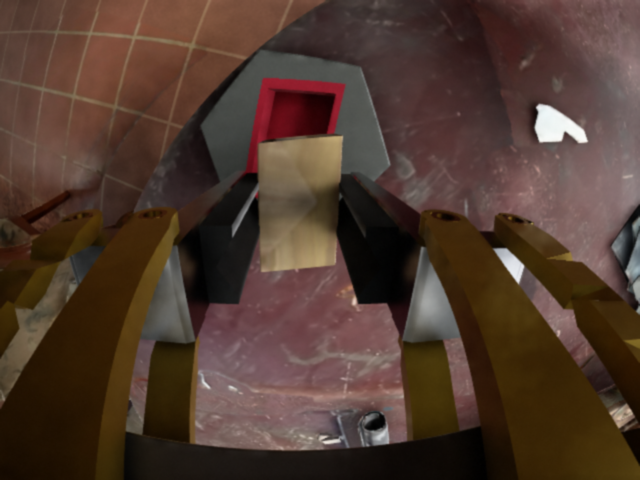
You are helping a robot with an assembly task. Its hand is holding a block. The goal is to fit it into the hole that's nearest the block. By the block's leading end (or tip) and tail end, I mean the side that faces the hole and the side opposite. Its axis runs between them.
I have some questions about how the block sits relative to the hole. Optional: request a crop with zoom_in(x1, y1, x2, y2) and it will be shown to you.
zoom_in(210, 60, 500, 350)
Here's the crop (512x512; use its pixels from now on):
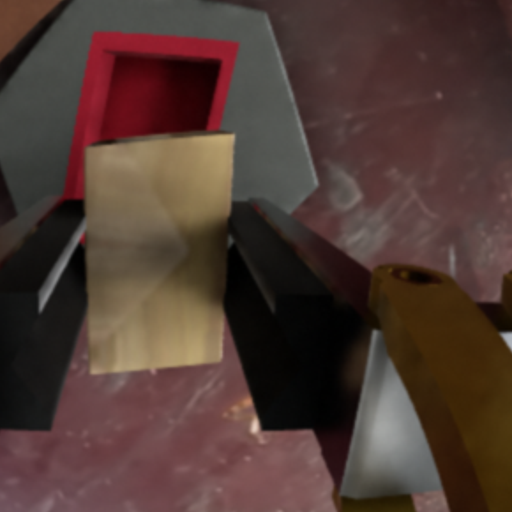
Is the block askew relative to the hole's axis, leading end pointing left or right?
left
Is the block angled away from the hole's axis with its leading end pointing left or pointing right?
left
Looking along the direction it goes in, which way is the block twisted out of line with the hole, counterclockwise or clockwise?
It's twisted 10° counterclockwise out of line.
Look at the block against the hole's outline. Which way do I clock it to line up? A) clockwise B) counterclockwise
A
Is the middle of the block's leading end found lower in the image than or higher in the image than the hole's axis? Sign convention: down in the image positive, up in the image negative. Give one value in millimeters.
+21
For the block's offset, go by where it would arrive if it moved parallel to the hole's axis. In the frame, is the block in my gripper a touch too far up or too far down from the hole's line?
down
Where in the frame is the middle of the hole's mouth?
[141, 143]
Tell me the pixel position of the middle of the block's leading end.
[156, 231]
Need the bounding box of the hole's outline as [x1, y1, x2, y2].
[69, 51, 222, 236]
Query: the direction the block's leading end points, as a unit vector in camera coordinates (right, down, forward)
[-0.07, -0.36, 0.93]
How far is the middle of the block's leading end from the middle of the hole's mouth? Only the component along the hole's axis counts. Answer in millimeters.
Can't tell exactly from nearly end-on: roughly 17 to 34 mm. A look from the side would settle it.
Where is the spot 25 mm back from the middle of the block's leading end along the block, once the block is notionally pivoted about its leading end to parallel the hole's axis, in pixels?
[135, 256]
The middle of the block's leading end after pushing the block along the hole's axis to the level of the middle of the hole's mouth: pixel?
[171, 213]
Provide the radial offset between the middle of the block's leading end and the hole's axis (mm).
23 mm
